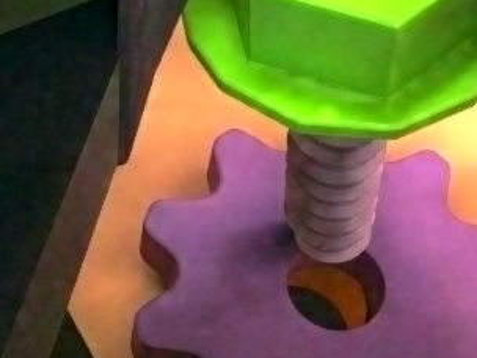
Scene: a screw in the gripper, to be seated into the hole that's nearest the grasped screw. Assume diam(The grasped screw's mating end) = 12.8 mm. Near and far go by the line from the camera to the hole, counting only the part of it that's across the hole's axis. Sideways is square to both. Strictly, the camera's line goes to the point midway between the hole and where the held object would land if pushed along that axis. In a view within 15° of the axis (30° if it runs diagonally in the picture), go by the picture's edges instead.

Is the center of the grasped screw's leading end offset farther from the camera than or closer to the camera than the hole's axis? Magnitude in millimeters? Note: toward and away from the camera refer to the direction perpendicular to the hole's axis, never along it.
Farther, 6 mm

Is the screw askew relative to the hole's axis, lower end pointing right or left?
Right

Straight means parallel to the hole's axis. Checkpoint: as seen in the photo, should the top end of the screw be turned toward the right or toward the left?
right
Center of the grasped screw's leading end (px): (331, 228)
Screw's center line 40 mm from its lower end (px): (352, 44)
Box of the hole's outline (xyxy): [287, 239, 384, 330]
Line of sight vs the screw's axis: 30°
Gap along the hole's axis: 2 mm
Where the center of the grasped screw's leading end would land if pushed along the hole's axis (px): (328, 235)
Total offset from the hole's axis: 7 mm
